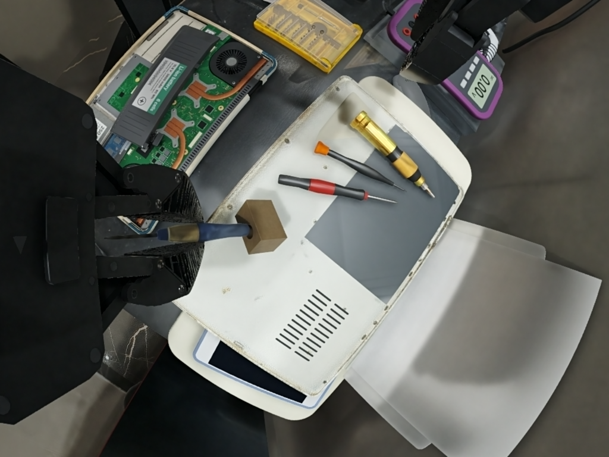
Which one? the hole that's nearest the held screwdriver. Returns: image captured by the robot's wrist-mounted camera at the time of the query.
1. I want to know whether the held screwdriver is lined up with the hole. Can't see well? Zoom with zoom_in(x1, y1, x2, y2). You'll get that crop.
zoom_in(180, 190, 280, 290)
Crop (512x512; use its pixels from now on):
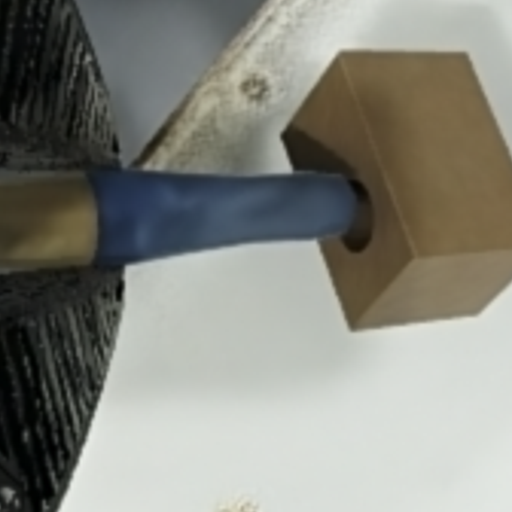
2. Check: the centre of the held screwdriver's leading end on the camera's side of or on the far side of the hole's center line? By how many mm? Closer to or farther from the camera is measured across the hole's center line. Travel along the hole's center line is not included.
2.4 mm to the camera's side
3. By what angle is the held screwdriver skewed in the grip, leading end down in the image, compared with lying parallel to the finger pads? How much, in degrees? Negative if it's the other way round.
-2
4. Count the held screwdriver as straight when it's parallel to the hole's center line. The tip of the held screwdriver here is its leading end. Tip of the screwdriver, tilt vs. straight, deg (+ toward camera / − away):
2°
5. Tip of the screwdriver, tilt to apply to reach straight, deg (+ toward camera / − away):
-2°
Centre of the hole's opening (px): (353, 215)
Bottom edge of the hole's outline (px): (356, 253)
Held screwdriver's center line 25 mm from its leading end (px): (204, 212)
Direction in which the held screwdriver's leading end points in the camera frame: [0.75, -0.05, 0.66]
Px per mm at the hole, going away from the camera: 3.3
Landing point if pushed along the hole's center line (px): (361, 203)
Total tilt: 2 degrees
